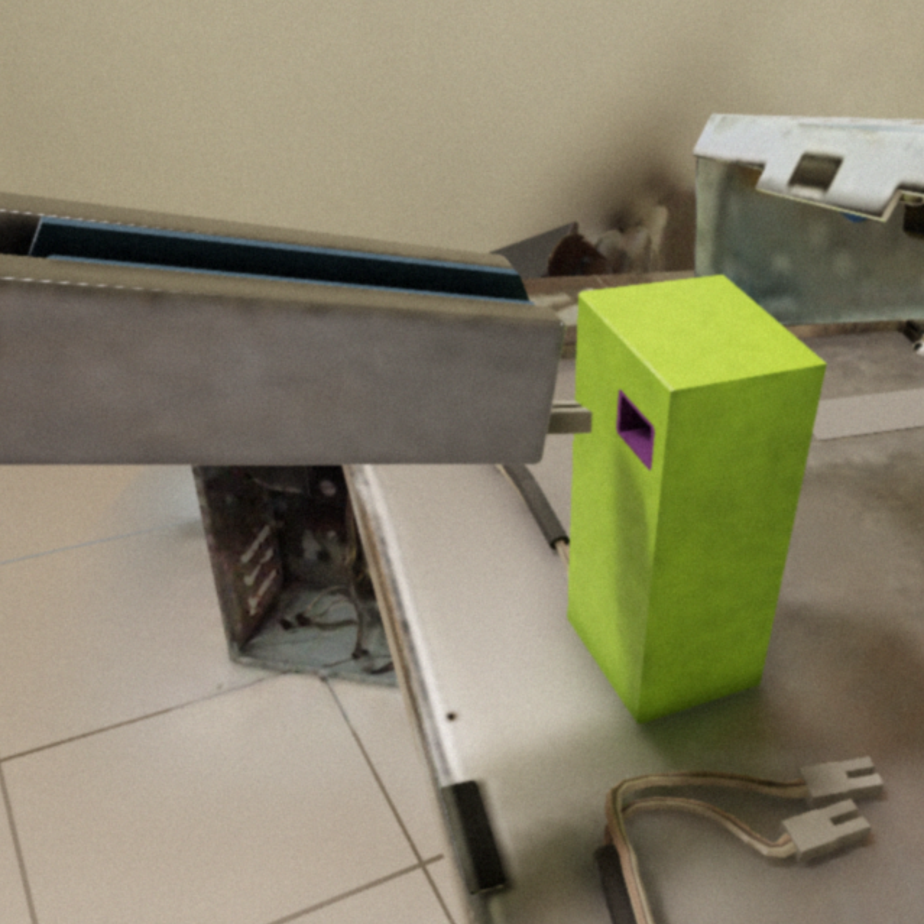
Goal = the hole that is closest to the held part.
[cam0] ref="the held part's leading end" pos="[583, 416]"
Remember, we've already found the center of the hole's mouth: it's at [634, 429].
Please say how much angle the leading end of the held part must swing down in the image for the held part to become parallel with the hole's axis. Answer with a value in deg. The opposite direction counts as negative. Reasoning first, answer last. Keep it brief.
Leading end at [583, 416]
10 mm back along its center line: [515, 418]
If it were straight, that would be at [517, 428]
The difference has a component of 10.3 px up in the image
At about 7.46 px/mm, that's 10.3 / 7.46 = 1.4 mm
Its tail end leans asin(1.4 / 10) = 8° that way, so its leading end points down in the image
Answer: -8

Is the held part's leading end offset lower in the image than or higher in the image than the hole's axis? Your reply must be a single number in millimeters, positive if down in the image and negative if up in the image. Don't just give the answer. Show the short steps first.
Leading end at [583, 416], hole at [634, 429]
Gap along the axis ≈ 6.6 mm
Pushed straight in, it lands at [625, 409]
Its miss has a component of 21.7 px up in the image
Scale that way ≈ 7.08 px/mm
Offset = 21.7 / 7.08 = 3.1 mm
Answer: -3.1

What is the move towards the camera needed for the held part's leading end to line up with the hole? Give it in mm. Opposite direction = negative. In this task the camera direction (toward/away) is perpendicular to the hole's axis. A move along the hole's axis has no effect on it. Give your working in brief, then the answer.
Leading end at [583, 416], hole at [634, 429]
Gap along the axis ≈ 6.6 mm
Pushed straight in, it lands at [625, 409]
Its miss has a component of 4.8 px farther from the camera
Scale that way ≈ 2.84 px/mm
Offset = 4.8 / 2.84 = 1.7 mm
Answer: 1.7

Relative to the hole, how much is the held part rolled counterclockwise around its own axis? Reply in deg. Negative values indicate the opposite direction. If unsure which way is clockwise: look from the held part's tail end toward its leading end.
16

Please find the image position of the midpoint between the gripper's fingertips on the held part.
[517, 357]

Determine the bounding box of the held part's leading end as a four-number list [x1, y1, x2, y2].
[575, 400, 592, 433]
